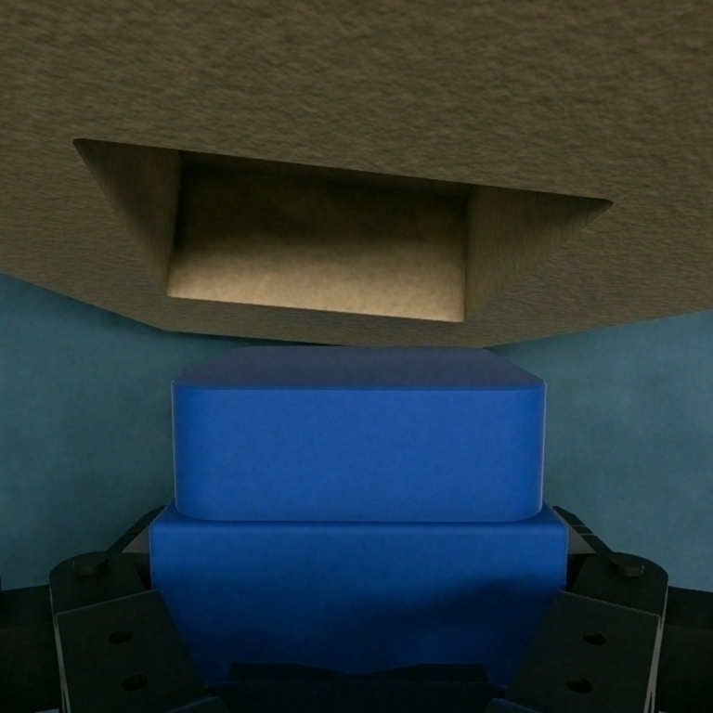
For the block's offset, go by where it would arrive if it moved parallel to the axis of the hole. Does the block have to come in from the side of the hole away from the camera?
Yes

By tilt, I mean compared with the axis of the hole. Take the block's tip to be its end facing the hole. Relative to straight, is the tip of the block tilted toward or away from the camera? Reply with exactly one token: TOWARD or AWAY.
TOWARD

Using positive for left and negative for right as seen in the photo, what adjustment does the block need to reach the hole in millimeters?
+5.8 mm

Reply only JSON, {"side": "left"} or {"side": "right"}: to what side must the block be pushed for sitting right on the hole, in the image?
{"side": "left"}

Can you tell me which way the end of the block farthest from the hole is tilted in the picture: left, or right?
Right

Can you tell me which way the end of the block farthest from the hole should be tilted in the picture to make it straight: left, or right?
Left
